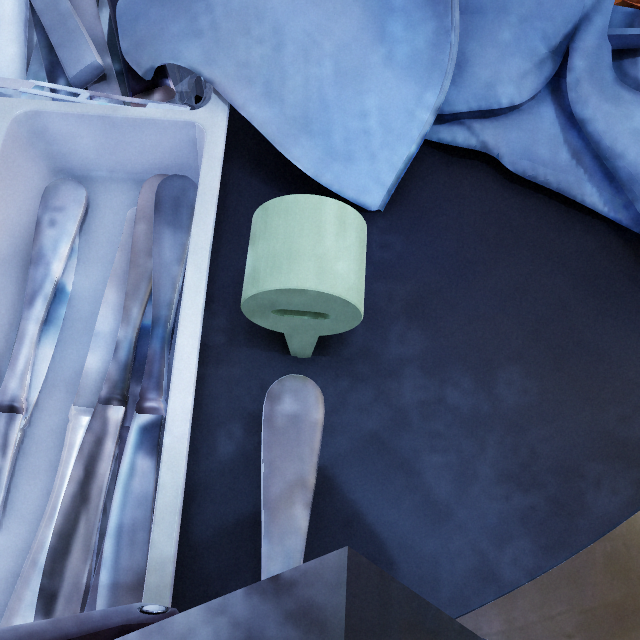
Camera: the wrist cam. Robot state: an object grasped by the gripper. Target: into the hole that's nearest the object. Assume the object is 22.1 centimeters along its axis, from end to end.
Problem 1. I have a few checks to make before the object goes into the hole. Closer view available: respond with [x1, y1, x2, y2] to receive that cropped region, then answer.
[80, 250, 430, 600]
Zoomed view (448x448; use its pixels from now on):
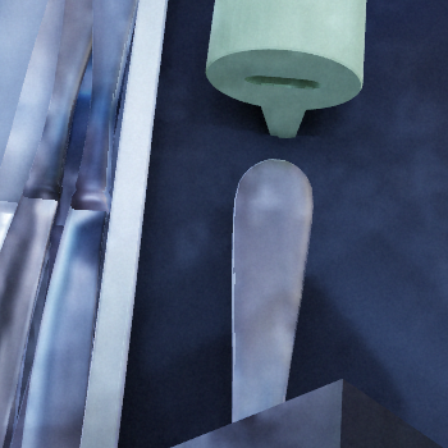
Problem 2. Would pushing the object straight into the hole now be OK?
No. Swing the object's tail end 6.3 degrees to the far side, pivoting on its leading end. Shift the object 1.5 mm to the far side. Then slide it straight in.
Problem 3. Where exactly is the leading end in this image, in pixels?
(277, 160)
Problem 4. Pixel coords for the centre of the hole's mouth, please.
(283, 82)
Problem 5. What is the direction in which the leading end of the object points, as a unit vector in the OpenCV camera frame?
[0.05, -0.88, 0.47]
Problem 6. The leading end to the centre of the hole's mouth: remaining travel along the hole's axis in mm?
24.0 mm
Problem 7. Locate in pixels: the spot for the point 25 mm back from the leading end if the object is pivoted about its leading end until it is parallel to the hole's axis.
(269, 251)
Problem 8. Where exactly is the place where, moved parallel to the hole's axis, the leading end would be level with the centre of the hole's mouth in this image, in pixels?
(284, 80)
